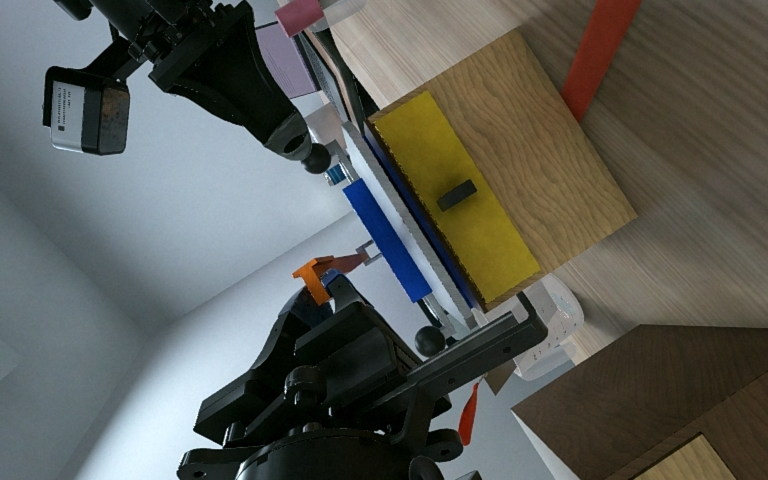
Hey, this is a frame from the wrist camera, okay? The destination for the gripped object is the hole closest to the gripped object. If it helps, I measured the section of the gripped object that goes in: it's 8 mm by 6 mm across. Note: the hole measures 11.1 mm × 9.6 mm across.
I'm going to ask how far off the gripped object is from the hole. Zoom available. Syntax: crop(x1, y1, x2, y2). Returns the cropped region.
crop(320, 210, 420, 310)
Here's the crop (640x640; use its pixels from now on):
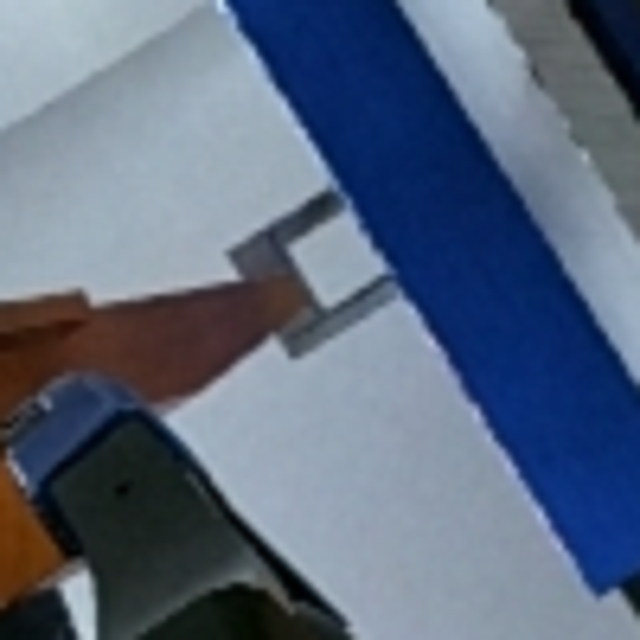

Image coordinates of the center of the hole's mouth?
x=341, y=255

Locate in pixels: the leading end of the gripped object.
x=277, y=305

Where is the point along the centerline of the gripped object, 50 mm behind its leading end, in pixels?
x=136, y=336

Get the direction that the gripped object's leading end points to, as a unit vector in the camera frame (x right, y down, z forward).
[0.24, -0.02, 0.97]

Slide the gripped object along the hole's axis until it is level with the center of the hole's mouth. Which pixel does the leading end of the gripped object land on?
x=277, y=305

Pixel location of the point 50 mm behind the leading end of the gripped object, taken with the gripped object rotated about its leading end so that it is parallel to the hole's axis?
x=259, y=314

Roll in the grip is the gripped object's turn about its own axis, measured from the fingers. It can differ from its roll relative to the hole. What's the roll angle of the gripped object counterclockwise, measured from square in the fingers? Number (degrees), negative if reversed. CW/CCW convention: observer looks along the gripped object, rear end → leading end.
-1

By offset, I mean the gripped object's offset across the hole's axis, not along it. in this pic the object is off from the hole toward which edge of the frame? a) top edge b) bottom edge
b

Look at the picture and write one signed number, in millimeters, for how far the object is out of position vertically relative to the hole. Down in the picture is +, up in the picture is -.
+6.2 mm

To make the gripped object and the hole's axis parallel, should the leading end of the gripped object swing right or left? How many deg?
left, 15 deg

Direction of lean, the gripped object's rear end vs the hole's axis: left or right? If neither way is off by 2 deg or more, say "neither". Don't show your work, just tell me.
left

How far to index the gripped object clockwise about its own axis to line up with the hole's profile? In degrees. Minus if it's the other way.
1

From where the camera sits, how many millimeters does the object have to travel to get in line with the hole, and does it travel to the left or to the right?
7.8 mm, to the right

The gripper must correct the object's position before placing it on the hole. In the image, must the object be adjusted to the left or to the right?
To the right

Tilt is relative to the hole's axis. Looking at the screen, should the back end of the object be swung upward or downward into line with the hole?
upward

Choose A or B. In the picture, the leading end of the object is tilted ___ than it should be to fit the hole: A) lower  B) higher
B
